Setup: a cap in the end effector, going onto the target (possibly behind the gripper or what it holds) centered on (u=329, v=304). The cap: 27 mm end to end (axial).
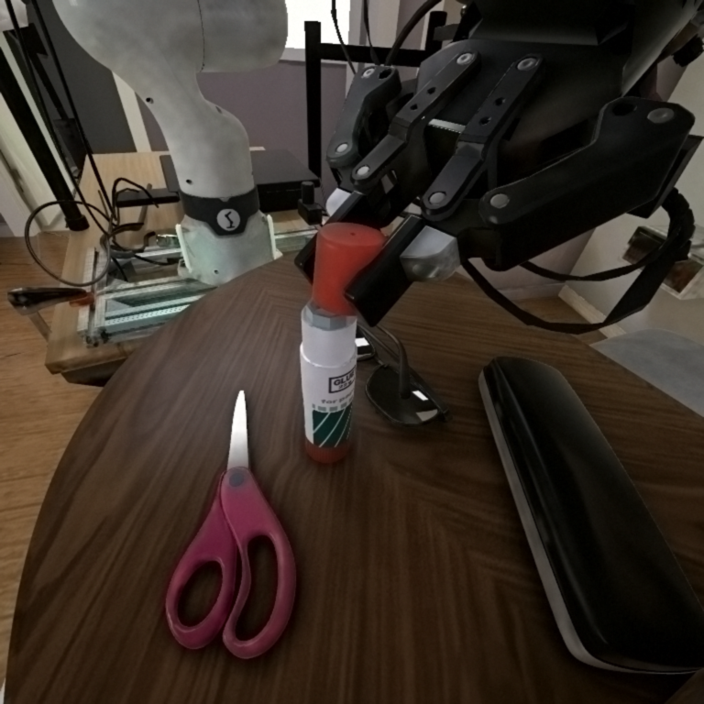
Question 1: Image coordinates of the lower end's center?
(344,298)
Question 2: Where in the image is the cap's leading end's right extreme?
(376,302)
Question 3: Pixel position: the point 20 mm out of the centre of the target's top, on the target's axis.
(329,259)
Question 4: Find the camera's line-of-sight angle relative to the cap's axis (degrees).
60.6
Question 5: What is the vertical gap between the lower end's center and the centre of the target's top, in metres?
0.0034
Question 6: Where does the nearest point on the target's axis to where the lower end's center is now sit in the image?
(329,297)
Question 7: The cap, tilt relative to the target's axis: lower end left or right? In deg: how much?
4.7 degrees left
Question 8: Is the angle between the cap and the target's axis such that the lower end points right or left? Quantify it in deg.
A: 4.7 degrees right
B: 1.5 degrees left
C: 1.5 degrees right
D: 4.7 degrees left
D
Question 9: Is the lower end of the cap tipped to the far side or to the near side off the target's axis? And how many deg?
3.4 degrees to the near side
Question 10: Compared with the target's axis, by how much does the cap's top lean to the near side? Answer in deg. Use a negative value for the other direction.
-3.4
